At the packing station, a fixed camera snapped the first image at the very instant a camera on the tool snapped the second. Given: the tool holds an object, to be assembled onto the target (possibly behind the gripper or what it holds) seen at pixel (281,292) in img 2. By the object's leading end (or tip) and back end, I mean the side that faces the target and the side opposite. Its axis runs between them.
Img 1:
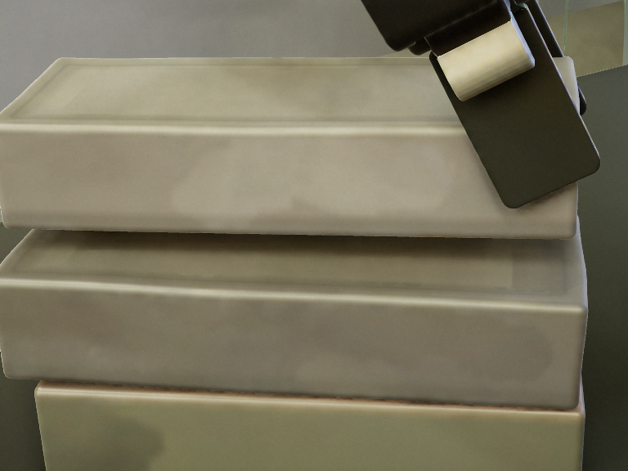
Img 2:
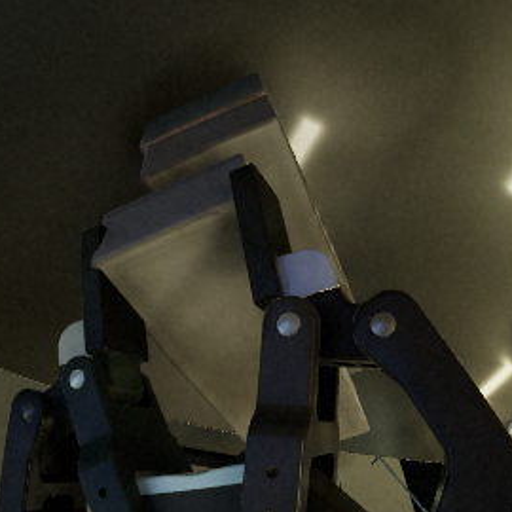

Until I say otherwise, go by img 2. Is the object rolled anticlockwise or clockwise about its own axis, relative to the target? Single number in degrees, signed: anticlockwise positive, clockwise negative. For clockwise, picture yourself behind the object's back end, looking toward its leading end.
1
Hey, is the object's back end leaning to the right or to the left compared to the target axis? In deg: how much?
1 degree right
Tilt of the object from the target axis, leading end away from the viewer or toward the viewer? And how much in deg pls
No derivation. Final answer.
0 degrees
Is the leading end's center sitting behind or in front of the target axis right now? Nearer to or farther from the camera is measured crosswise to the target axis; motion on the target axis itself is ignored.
behind
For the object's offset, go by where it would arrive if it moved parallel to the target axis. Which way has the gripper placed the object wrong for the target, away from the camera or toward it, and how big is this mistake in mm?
Away from the camera, 3.9 mm.
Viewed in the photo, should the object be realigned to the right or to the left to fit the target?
Right
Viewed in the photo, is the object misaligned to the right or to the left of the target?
Left
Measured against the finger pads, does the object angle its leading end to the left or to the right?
left
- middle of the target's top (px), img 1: (291, 244)
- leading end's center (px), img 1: (296, 192)
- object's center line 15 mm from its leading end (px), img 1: (292, 133)
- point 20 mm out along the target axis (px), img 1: (287, 164)
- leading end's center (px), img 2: (252, 318)
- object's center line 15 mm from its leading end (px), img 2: (257, 348)
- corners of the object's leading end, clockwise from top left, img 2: (102, 213), (241, 149), (354, 385), (258, 418)
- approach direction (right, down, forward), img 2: [-0.08, -0.55, 0.83]
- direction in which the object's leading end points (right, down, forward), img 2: [-0.10, -0.55, 0.83]
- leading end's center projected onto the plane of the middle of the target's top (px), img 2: (250, 304)
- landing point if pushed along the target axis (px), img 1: (297, 221)
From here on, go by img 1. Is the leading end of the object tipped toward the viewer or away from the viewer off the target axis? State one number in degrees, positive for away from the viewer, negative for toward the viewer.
1
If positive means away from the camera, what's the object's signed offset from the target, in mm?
+12.8 mm
